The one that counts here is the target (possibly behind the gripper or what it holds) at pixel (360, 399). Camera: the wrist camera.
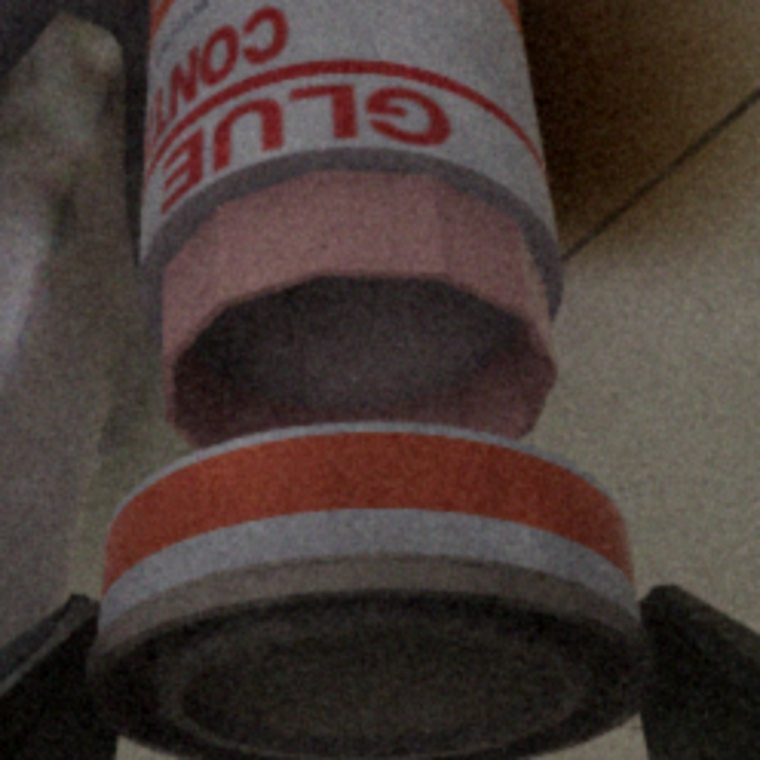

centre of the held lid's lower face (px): (370, 560)
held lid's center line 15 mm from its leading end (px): (373, 667)
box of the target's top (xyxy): [161, 268, 555, 494]
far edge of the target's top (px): (366, 495)
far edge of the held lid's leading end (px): (376, 653)
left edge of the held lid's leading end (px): (111, 569)
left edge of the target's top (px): (161, 411)
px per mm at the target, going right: 6.5
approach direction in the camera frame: [-0.07, -0.89, 0.45]
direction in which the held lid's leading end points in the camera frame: [-0.04, -0.90, 0.44]
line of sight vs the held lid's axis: 64°
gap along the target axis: 33.5 mm
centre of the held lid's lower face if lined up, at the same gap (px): (372, 596)
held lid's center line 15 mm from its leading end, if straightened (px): (377, 666)
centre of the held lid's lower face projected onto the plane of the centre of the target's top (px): (357, 354)
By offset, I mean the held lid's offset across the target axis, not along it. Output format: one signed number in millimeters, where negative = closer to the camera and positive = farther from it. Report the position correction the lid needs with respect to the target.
11.5
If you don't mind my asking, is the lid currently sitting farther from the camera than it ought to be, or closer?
closer
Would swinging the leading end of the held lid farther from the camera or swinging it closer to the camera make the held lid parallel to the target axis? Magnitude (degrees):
0°
